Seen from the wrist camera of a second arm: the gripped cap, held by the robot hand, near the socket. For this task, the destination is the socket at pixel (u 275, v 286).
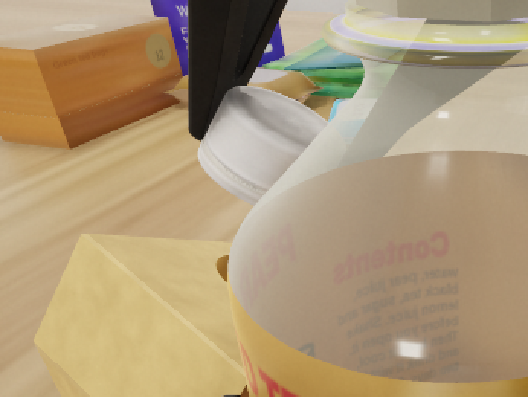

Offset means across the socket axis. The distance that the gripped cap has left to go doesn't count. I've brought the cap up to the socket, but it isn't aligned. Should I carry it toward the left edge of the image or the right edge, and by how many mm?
The right edge, 14.9 mm
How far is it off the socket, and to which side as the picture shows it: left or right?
14.9 mm to the left
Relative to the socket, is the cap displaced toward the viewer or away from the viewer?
Toward the viewer
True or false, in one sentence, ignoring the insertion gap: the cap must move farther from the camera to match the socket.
True, it must move farther from the camera.
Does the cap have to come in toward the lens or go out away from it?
out
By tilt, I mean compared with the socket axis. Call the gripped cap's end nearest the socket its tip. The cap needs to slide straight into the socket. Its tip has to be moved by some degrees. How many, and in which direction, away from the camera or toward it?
13 degrees, toward the camera.
